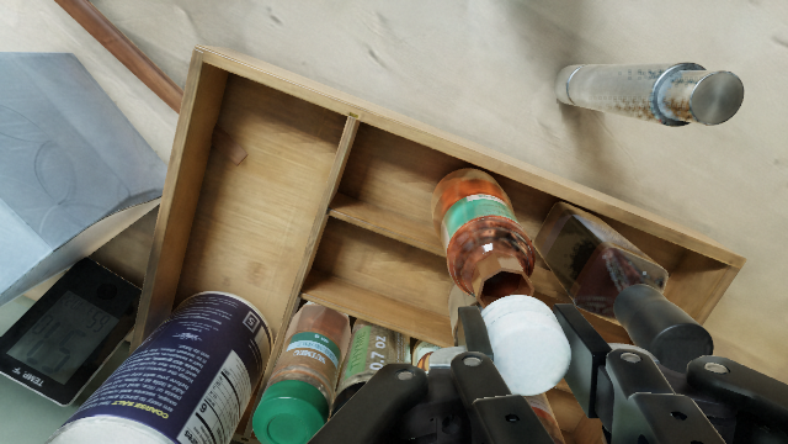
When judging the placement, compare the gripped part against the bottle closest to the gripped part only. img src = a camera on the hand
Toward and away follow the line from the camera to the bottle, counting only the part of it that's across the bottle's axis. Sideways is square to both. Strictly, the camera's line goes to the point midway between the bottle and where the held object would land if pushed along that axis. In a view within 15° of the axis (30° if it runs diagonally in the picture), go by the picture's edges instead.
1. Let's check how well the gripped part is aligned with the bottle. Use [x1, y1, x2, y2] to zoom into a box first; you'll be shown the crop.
[440, 230, 610, 400]
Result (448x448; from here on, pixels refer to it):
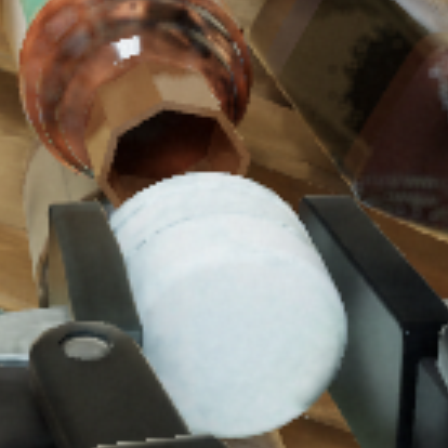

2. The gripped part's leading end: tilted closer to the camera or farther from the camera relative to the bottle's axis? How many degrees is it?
farther, 1 degree

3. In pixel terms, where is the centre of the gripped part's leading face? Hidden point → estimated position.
[200, 266]

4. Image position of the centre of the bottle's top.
[173, 169]

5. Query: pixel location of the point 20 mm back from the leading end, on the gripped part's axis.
[236, 352]

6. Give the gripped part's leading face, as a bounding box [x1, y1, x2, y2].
[93, 170, 308, 358]

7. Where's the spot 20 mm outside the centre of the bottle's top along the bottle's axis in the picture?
[201, 233]

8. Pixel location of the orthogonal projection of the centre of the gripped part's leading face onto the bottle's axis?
[213, 260]

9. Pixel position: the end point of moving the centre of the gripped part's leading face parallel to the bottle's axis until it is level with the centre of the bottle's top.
[162, 174]

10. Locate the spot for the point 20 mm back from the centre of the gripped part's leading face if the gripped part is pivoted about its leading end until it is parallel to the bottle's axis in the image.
[236, 354]

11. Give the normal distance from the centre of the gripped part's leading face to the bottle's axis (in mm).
2.0 mm
